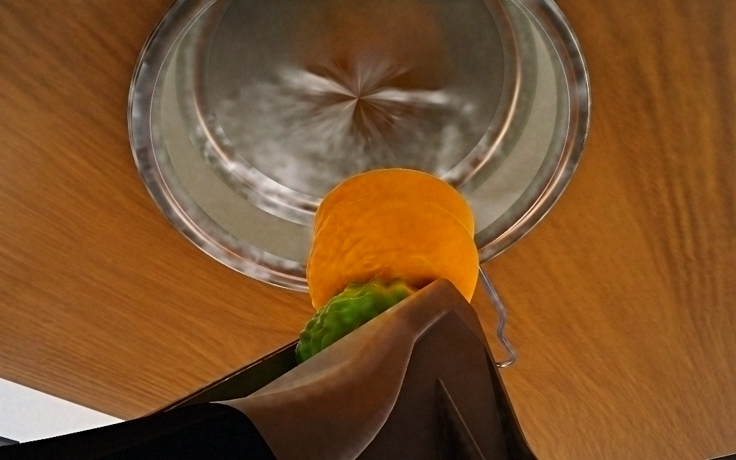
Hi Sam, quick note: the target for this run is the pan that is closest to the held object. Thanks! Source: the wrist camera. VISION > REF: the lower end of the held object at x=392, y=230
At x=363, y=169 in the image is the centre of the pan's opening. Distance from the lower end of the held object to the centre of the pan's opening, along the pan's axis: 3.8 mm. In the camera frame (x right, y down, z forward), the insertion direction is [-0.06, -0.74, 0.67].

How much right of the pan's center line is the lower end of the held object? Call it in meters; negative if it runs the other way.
+0.0051

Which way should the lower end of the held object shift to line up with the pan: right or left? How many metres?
0.0051 m left

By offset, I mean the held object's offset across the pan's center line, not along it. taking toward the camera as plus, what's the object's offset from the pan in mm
-16.9 mm

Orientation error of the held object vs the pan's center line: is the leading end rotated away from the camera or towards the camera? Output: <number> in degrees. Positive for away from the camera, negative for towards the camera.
+6

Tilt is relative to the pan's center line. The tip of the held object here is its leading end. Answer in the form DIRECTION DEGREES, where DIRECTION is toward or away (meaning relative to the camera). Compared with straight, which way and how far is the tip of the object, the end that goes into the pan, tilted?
away 6

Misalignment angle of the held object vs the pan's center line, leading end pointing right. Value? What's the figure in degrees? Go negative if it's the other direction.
+5

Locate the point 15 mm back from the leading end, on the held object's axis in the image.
x=393, y=277

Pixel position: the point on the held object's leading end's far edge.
x=396, y=284

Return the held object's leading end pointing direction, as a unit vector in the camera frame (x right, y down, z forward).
[0.03, -0.68, 0.74]

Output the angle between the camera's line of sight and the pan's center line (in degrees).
41

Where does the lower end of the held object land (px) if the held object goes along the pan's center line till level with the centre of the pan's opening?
x=391, y=219

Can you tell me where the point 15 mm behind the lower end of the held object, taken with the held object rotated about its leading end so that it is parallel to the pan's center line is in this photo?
x=398, y=281
